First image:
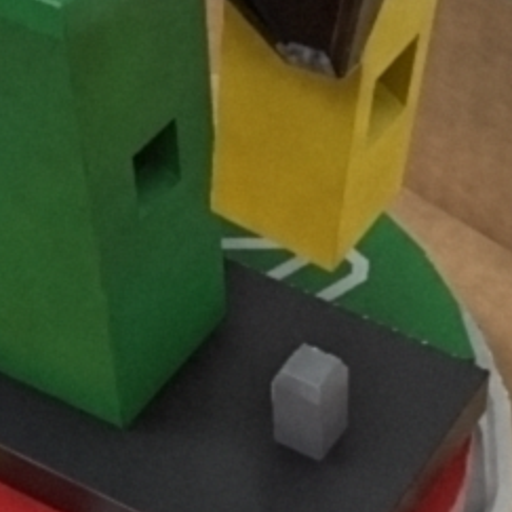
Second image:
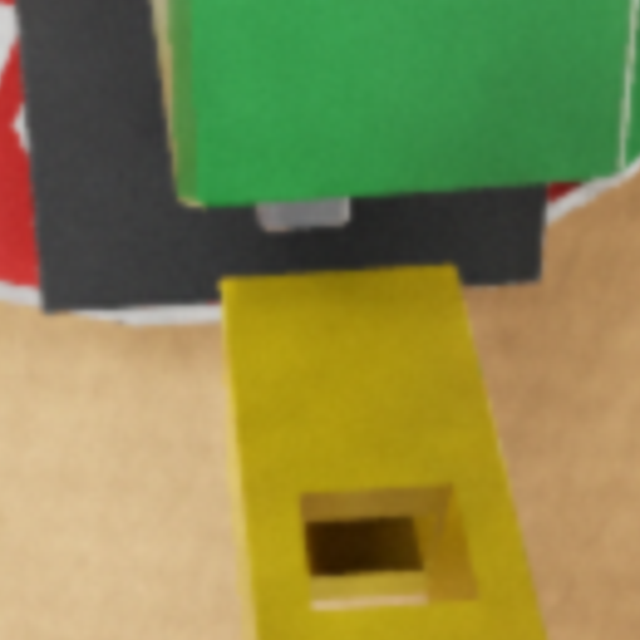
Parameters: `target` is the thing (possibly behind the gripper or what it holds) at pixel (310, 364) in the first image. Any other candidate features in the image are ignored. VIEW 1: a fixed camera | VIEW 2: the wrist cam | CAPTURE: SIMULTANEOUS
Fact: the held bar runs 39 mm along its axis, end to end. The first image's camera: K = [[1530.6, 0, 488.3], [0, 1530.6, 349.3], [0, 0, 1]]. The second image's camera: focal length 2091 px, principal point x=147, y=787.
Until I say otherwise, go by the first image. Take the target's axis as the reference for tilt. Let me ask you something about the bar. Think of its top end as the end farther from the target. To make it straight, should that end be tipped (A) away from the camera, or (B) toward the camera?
A

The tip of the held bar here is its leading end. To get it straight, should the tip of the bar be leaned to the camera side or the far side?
Lean it 4° to the camera side.

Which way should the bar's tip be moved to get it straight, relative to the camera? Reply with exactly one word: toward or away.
toward

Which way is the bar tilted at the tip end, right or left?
Left

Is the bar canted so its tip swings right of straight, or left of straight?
Left

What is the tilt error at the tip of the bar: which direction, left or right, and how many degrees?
Left, 5°

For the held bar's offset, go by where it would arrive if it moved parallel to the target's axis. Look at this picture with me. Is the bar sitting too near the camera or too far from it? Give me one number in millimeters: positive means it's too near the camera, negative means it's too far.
+1 mm

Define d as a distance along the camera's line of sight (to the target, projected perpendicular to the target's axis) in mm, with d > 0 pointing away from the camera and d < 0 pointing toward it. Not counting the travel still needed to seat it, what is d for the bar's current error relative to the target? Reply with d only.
-1
